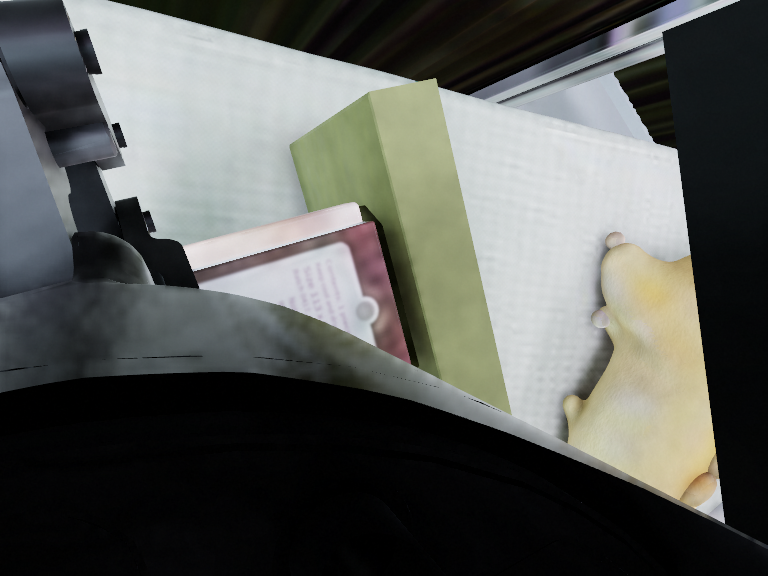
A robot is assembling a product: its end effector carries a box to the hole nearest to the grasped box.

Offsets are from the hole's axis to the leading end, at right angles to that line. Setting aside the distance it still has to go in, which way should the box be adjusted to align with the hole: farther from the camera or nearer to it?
Farther
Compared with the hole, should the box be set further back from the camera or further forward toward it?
Further back
